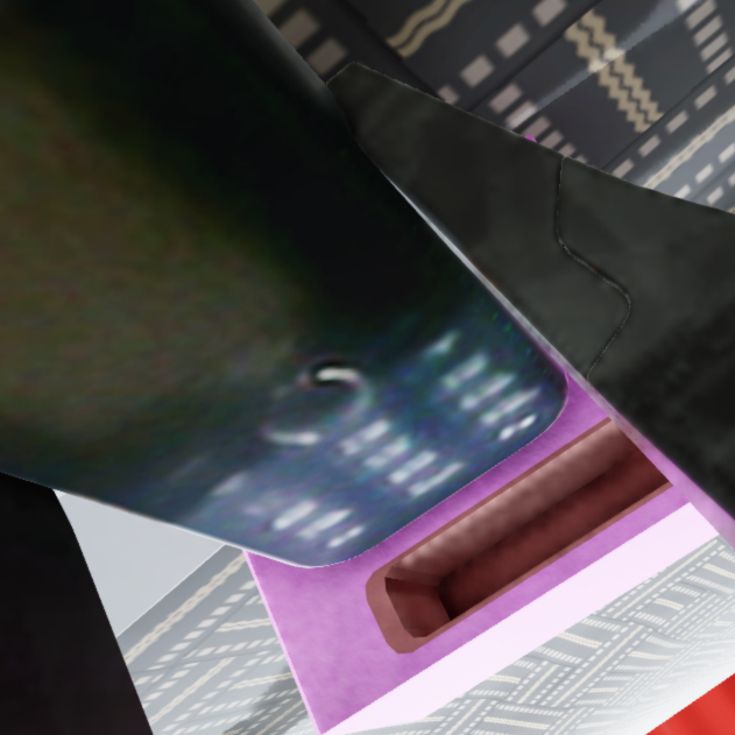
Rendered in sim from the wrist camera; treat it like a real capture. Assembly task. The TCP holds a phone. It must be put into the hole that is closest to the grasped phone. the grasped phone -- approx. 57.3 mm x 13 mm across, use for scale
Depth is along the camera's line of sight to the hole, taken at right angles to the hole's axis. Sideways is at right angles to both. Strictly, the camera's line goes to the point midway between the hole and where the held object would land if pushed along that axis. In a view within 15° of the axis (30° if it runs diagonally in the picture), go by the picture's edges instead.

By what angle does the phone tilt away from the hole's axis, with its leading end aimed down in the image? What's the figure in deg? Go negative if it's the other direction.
3
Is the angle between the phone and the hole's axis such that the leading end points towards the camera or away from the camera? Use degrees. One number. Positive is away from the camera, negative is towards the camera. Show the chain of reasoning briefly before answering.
Leading end at (443, 469)
50 mm back along its center line: (276, 365)
If it were straight, that would be at (301, 398)
The difference has a component of 39.9 px away from the camera
At about 6.32 px/mm, that's 39.9 / 6.32 = 6.3 mm
Its back end leans asin(6.3 / 50) = 7° that way, so its leading end points towards the camera
=> -7
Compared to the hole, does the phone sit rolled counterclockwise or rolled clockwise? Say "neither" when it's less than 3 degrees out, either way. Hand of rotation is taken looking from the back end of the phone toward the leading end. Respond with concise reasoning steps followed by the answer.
Across its leading end, its midline runs from (346, 535) to (545, 400)
Matched to the hole, that would run from (346, 536) to (544, 399)
So it's rolled about 1° clockwise
=> neither
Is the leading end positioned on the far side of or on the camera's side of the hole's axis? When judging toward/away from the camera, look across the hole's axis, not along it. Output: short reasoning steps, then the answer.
Leading end at (443, 469), hole at (530, 521)
Gap along the axis ≈ 3.7 mm
Pushed straight in, it lands at (450, 473)
Its miss has a component of 92.6 px away from the camera
Scale that way ≈ 5.34 px/mm
Offset = 92.6 / 5.34 = 17.3 mm
=> Far side
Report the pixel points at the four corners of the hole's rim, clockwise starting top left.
(378, 575), (650, 395), (699, 462), (412, 645)
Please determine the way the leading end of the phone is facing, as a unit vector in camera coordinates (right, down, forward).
[0.46, 0.39, 0.80]
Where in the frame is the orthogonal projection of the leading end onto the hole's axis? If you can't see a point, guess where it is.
(524, 518)
